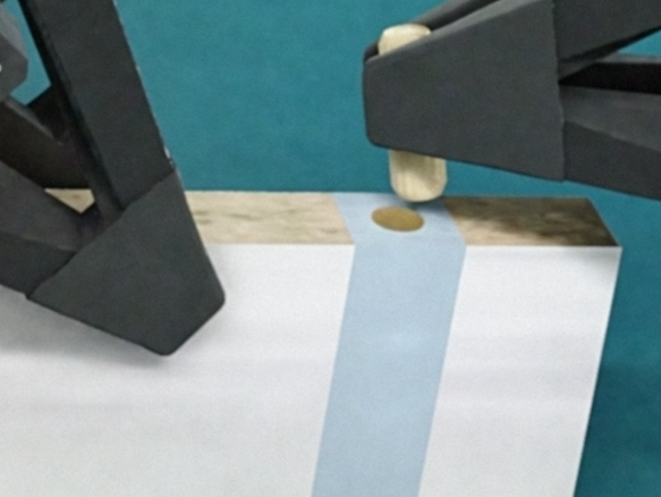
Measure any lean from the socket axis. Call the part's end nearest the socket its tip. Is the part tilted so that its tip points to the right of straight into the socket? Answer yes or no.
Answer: yes
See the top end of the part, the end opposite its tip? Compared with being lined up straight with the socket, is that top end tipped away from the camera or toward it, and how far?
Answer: Away from the camera, 6 degrees.
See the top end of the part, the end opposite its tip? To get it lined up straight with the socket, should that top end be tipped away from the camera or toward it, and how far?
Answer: Toward the camera, 6 degrees.
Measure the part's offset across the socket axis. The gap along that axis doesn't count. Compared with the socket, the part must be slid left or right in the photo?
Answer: Left
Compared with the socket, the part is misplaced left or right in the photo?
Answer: Right
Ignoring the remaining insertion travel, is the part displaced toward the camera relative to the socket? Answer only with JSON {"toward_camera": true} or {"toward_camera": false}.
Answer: {"toward_camera": false}
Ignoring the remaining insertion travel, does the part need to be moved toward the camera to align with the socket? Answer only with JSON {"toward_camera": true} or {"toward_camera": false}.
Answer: {"toward_camera": true}
